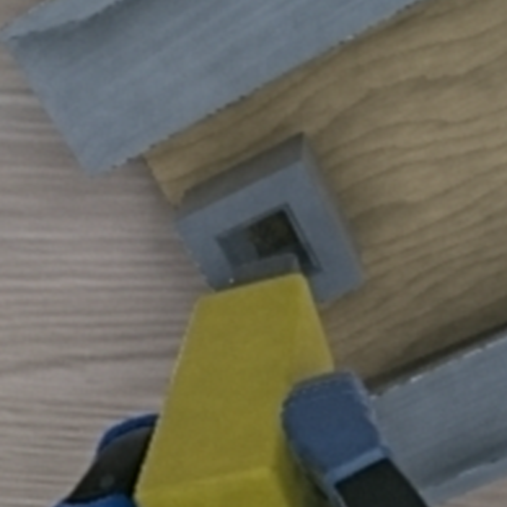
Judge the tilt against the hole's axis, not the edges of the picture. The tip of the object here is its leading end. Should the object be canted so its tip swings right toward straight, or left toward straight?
Left
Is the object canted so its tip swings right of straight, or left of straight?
Right
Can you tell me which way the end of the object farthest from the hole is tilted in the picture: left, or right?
Left
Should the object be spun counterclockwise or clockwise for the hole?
Counterclockwise
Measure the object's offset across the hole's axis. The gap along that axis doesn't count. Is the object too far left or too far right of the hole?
right
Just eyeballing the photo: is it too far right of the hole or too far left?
It's too far right.
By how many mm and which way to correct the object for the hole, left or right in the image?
2 mm left
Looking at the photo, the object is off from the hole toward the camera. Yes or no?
No
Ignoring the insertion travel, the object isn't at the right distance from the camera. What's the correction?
Bring it closer to the camera.
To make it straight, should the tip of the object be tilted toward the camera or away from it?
The tip should be tilted 3° away from the camera.
